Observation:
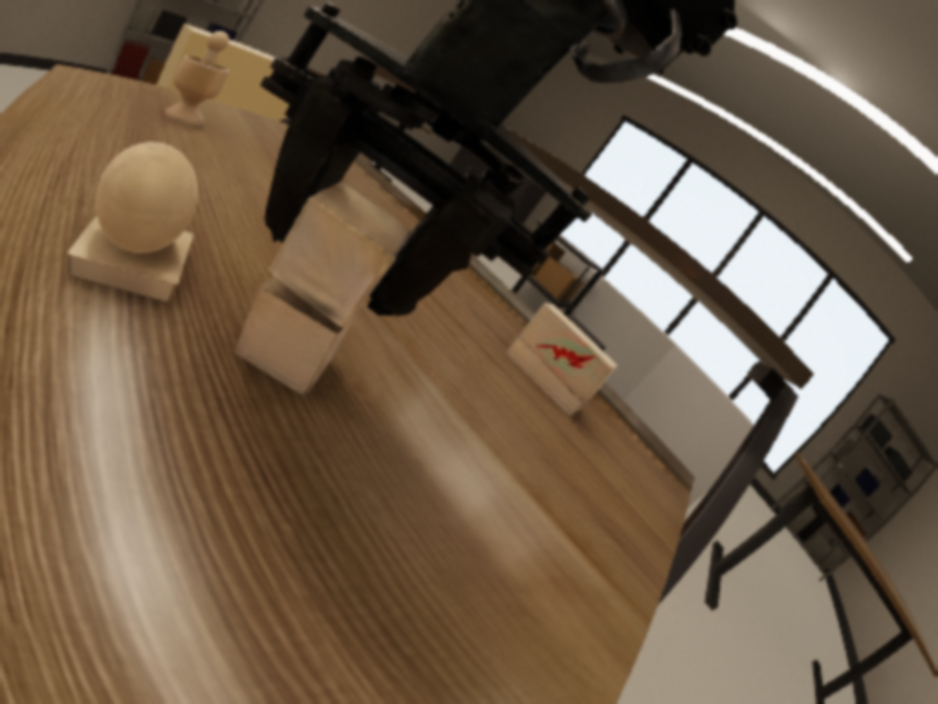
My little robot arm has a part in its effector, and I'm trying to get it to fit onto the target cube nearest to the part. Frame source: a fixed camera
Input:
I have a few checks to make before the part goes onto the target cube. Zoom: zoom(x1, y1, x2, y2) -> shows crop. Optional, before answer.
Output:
zoom(160, 190, 380, 410)
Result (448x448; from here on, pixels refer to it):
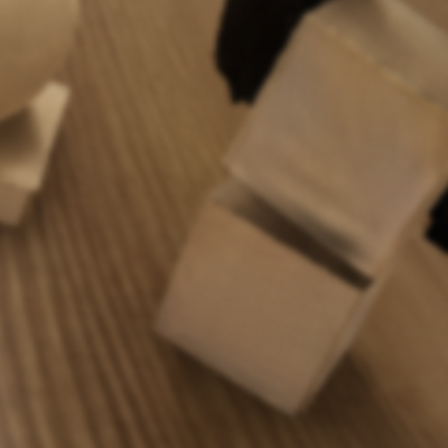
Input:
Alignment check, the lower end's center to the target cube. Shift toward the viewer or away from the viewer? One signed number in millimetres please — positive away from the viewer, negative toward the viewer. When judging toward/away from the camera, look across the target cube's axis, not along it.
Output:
0.5
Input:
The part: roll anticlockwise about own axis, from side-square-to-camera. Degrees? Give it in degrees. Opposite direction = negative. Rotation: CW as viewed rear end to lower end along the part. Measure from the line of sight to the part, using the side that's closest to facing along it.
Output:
-7
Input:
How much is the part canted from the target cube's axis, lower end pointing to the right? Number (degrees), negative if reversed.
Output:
-5
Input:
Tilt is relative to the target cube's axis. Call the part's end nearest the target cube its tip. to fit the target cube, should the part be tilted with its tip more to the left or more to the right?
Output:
right
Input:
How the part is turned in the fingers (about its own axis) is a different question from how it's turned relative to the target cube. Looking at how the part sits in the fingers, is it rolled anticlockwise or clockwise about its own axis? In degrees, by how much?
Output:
clockwise, 2°
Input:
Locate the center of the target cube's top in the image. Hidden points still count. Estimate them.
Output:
(316, 211)
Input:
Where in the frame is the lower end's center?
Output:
(329, 187)
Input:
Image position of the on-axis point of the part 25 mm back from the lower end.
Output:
(407, 67)
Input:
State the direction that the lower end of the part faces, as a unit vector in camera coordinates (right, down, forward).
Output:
[-0.63, 0.65, 0.43]
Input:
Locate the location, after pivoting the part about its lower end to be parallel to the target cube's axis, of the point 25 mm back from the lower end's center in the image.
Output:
(397, 57)
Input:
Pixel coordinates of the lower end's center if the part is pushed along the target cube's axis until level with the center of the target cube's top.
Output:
(316, 212)
